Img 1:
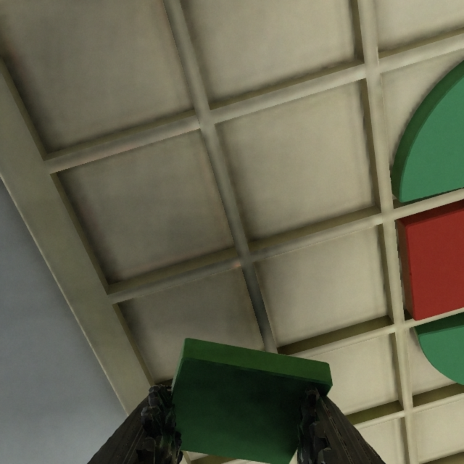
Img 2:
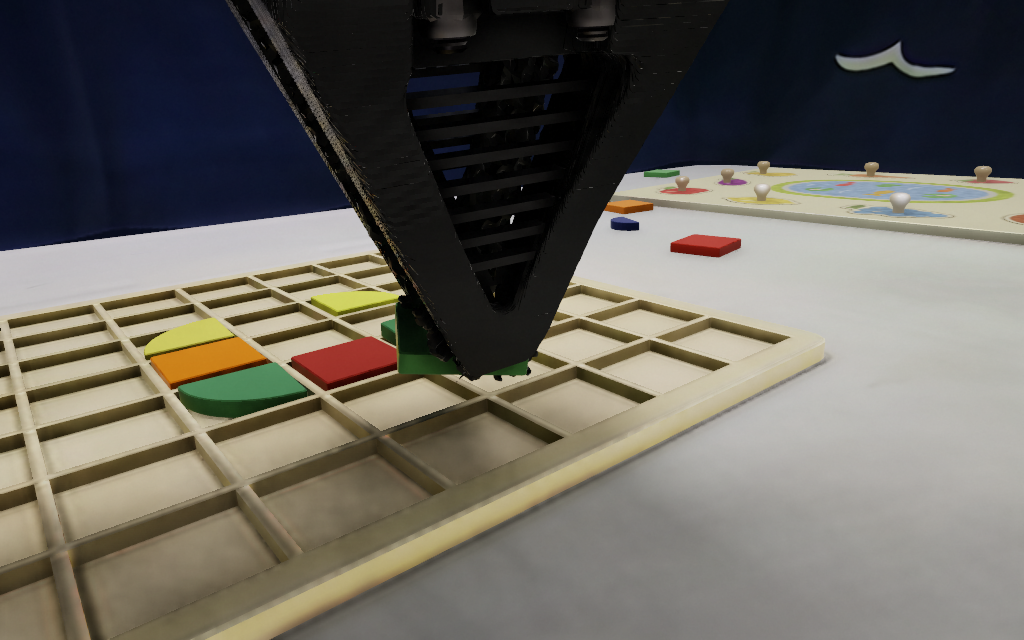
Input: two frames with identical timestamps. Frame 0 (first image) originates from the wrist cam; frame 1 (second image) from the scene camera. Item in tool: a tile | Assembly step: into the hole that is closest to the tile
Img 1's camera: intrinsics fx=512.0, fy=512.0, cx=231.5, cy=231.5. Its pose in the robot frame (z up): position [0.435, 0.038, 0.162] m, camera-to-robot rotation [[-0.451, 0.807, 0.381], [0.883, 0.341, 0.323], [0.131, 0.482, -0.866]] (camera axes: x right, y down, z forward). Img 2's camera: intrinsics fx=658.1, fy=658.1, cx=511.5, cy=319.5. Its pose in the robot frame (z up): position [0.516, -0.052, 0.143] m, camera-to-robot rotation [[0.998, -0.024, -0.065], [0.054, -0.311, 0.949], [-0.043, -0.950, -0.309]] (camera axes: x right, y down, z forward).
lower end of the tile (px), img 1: [240, 395]
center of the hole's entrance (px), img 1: [195, 334]
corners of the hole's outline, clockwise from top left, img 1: [110, 303], [241, 265], [270, 361], [154, 395]
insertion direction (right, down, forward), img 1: [-0.13, -0.48, 0.87]
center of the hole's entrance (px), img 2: [474, 436]
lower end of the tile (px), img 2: [456, 346]
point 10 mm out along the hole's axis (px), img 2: [471, 393]
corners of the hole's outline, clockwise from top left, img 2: [386, 435], [487, 397], [565, 437], [456, 486]
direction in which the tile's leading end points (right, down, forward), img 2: [-0.11, 0.91, 0.39]
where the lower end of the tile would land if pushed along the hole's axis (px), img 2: [462, 423]
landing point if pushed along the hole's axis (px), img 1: [228, 331]
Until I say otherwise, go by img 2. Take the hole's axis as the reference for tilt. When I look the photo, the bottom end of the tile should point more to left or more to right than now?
right
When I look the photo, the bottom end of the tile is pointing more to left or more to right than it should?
left
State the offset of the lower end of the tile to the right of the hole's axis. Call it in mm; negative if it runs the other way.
-2.4
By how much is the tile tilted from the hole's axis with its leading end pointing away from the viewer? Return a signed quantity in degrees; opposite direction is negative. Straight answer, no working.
6
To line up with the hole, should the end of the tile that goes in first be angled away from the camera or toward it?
toward
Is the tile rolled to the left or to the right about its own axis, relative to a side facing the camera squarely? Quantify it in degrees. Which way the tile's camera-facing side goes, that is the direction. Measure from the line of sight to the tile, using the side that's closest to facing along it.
right, 8°
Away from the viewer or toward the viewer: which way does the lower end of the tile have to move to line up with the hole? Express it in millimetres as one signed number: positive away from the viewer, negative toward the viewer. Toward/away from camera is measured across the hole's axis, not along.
-6.8
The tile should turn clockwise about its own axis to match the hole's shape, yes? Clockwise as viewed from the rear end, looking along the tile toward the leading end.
no
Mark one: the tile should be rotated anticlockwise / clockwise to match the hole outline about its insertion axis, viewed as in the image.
anticlockwise
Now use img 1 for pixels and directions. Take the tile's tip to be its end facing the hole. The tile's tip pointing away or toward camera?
toward
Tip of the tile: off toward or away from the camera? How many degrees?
Toward, 5°
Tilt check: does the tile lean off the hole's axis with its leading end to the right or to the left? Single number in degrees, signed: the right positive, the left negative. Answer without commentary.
9
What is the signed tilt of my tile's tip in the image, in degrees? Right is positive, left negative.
9°
